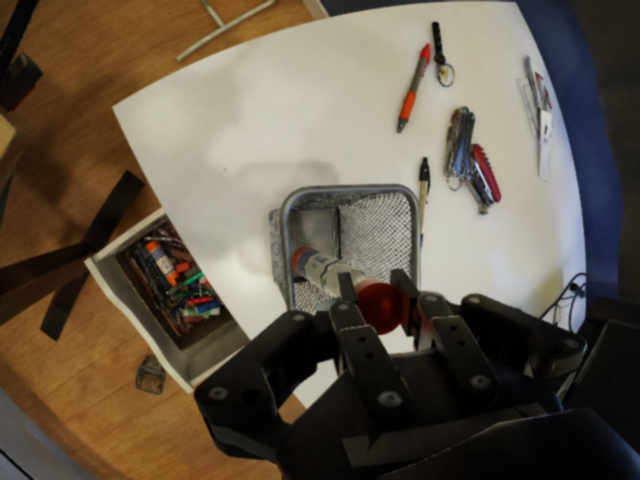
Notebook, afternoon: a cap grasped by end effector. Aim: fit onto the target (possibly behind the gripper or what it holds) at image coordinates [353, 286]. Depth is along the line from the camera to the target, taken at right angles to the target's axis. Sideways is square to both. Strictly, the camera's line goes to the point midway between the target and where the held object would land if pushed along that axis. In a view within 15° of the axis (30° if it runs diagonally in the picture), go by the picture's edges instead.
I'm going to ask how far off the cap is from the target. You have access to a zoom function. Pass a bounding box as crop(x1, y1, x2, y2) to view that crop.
crop(310, 230, 450, 370)
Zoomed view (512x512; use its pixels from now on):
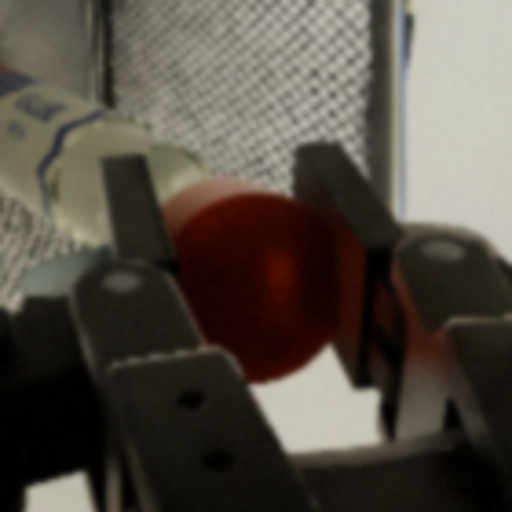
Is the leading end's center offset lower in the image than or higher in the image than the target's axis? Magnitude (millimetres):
3.0 mm lower
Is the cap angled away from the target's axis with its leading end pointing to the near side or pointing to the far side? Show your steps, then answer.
If it were straight, the cap would be seen about 37° from end-on
It's seen about 14° from end-on
Its tail end leans 37 - 14 = 23° to the near side, so its leading end points to the far side
Answer: Far side
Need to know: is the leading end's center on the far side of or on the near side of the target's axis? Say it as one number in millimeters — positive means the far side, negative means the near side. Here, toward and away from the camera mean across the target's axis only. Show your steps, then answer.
Leading end at (224, 263), target at (160, 208)
Gap along the axis ≈ 29.6 mm
Pushed straight on, it lands at (137, 215)
Its miss has a component of 16.5 px to the near side
Scale that way ≈ 4.73 px/mm
Offset = 16.5 / 4.73 = 3.5 mm
Answer: -3.5
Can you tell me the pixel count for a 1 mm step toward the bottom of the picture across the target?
5.6
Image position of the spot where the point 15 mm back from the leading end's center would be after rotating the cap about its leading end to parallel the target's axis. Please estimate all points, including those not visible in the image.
(278, 292)
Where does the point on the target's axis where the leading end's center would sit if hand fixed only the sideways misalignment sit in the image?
(249, 254)
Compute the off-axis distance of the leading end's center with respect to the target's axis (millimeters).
4.6
